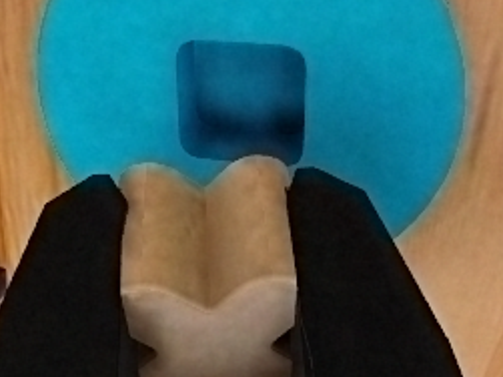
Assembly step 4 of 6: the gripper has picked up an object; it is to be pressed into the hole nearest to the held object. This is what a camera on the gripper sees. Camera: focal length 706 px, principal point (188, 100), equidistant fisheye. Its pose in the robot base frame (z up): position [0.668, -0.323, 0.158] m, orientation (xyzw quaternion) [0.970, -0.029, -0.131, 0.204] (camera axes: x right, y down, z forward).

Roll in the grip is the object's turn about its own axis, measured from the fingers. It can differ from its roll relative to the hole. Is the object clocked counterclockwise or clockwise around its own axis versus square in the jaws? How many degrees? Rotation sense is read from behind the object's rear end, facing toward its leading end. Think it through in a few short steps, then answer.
Across its leading end, its midline runs from (126, 229) to (288, 217)
Square in the fingers, that would run from (125, 228) to (288, 218)
So it's rolled about 1° counterclockwise
Answer: Counterclockwise, 1°
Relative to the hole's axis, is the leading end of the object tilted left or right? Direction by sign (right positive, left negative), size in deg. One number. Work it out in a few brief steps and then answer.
Leading end at (207, 224)
20 mm back along its center line: (211, 322)
If it were straight, that would be at (174, 304)
The difference has a component of 41.9 px right
At about 7.34 px/mm, that's 41.9 / 7.34 = 5.7 mm
Its rear end leans asin(5.7 / 20) = 17° that way, so its leading end points left
Answer: -17
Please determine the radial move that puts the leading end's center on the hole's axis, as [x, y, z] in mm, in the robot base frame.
[-1.4, 3.4, 0.0]
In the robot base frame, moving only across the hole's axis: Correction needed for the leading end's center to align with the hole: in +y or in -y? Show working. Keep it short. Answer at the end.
Move right ≈ -2.7 mm, along [0.91, -0.42, 0.00]
Move away from the camera ≈ -2.5 mm, along [-0.42, -0.91, 0.00]
y: -2.7 × -0.42 + -2.5 × -0.91 = 3.4 mm
Answer: +y
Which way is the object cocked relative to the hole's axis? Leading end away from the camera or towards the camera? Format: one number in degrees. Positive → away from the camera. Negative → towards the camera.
-3
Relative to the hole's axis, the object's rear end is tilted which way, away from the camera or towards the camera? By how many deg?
Away, 3°
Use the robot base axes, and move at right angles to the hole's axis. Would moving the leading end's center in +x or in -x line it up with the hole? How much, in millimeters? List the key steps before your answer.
Move right ≈ -2.7 mm, along [0.91, -0.42, 0.00]
Move away from the camera ≈ -2.5 mm, along [-0.42, -0.91, 0.00]
x: -2.7 × 0.91 + -2.5 × -0.42 = -1.4 mm
Answer: -x, 1.4 mm
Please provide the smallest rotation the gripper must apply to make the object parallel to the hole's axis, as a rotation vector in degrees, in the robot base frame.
[-10, -14, 0]
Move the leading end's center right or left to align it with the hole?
Left
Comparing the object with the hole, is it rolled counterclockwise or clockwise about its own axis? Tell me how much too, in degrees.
Counterclockwise, 2°
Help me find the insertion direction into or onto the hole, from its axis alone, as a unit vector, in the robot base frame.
[0.00, 0.00, -1.00]
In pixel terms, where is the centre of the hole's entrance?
(240, 104)
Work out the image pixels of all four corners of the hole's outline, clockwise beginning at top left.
(174, 38), (306, 45), (302, 167), (180, 157)
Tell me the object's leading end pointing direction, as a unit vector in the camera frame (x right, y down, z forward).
[-0.01, -0.54, 0.84]
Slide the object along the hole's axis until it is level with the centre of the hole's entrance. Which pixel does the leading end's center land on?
(248, 119)
